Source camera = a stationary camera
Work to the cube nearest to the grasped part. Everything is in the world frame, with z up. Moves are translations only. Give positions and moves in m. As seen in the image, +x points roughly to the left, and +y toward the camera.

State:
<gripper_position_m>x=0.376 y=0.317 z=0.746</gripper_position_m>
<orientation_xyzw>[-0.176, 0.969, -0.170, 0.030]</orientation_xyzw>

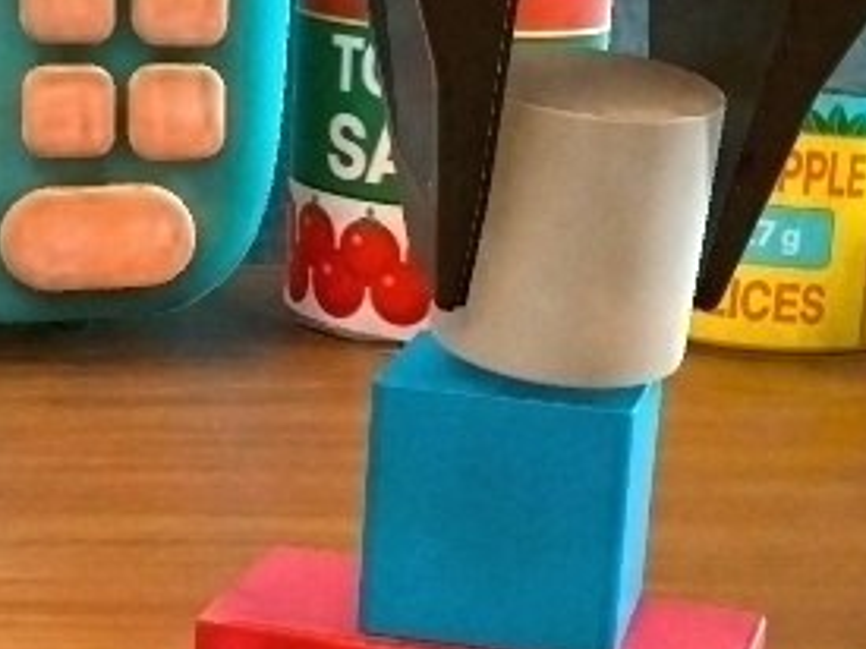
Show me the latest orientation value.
[-0.176, 0.969, -0.170, 0.030]
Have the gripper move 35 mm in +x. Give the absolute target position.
x=0.411 y=0.317 z=0.746
